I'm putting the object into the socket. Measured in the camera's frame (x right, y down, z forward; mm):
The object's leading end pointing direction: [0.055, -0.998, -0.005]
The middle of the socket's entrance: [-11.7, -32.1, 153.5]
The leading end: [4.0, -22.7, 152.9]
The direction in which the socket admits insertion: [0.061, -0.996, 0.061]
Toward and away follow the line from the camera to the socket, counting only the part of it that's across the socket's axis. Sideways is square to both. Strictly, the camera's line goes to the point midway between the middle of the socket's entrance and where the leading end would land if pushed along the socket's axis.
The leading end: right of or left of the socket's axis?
right
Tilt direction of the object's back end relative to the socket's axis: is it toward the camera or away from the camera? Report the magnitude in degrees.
4° away
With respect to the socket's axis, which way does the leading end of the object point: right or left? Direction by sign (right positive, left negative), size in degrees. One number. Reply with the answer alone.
0
